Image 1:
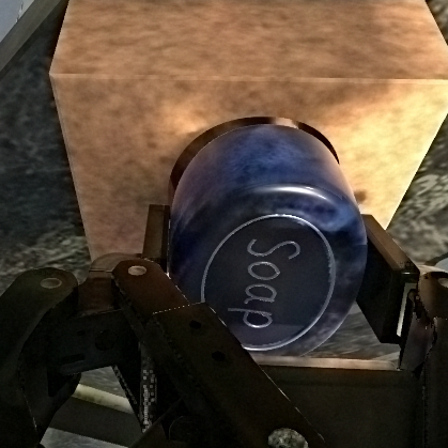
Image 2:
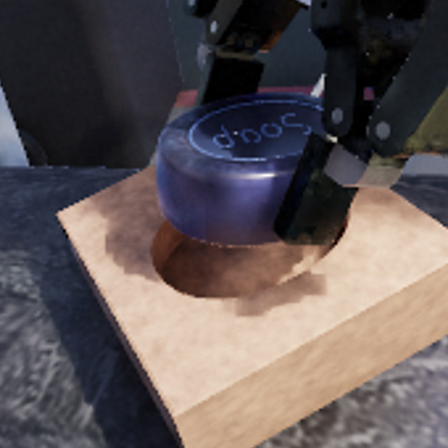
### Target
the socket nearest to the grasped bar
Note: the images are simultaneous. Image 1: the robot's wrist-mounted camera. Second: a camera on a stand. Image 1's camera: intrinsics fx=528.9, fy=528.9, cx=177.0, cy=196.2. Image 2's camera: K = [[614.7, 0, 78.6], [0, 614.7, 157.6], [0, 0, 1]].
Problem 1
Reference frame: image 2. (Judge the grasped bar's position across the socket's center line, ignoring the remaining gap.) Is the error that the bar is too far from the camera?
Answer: Yes
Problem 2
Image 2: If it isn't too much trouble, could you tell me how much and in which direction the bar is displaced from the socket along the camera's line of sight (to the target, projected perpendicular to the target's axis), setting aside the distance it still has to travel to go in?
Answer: 2.6 mm away from the camera
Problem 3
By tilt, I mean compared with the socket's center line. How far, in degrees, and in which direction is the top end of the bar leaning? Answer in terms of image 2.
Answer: 13° to the right
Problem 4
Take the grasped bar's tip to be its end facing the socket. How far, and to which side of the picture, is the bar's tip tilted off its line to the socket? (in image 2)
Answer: 13° to the left
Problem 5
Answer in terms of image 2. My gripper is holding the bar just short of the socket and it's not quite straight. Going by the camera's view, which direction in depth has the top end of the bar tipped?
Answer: Away from the camera
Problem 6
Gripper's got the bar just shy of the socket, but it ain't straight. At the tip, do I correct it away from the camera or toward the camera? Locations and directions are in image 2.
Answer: Away
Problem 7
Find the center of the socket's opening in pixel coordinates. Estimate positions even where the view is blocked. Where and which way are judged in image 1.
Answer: (250, 200)
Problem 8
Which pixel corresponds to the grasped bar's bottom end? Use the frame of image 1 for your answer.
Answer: (254, 222)
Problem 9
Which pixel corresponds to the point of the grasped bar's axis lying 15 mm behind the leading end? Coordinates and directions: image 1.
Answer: (260, 254)
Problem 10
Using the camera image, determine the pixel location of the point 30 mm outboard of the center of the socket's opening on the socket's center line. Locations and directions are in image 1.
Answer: (257, 276)
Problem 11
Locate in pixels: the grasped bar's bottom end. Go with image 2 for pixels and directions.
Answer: (254, 196)
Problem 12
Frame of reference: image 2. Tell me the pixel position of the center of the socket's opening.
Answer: (247, 228)
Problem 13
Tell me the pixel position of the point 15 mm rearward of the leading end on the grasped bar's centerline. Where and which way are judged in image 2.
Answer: (258, 162)
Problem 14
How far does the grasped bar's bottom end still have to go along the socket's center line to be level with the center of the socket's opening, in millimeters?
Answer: 13.5 mm
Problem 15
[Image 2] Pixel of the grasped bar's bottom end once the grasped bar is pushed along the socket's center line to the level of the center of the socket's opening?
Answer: (259, 221)
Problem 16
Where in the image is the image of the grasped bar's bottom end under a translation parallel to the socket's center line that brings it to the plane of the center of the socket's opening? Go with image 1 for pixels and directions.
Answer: (252, 190)
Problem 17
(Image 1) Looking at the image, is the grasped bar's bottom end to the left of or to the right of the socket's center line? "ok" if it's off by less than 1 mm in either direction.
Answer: ok
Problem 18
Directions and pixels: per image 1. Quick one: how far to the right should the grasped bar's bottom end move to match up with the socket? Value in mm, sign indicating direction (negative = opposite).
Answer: -0.7
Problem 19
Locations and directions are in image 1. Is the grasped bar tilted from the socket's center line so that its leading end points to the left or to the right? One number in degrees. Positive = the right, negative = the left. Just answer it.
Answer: -3
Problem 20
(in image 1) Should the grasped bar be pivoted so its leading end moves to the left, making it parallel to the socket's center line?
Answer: no
